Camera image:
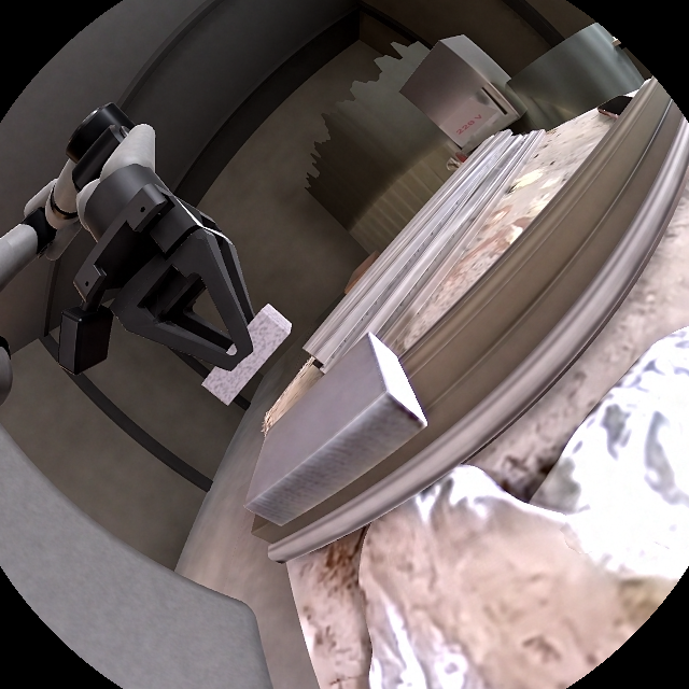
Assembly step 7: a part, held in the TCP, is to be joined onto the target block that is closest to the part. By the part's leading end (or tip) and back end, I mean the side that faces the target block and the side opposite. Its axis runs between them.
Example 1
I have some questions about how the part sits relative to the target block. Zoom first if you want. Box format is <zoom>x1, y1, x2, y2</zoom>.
<zoom>140, 260, 460, 580</zoom>
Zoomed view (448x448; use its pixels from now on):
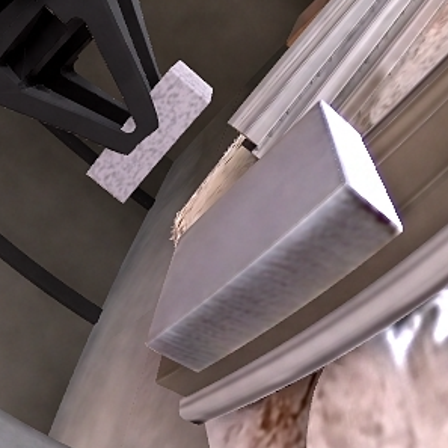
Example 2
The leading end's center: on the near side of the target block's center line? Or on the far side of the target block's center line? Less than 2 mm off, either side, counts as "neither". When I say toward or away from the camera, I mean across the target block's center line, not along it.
Far side
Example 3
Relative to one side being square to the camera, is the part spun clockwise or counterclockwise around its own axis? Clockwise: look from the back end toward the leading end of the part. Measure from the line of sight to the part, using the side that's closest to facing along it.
Clockwise
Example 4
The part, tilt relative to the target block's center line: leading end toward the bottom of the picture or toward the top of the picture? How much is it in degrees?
Down, 1°
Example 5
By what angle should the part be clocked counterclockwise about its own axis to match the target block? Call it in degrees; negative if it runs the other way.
-11
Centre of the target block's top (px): (233, 220)
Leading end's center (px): (168, 144)
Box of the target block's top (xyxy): [142, 95, 347, 346]
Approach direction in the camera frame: [0.73, 0.63, 0.27]
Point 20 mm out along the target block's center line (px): (190, 188)
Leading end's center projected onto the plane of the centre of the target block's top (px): (227, 190)
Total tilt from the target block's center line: 1°
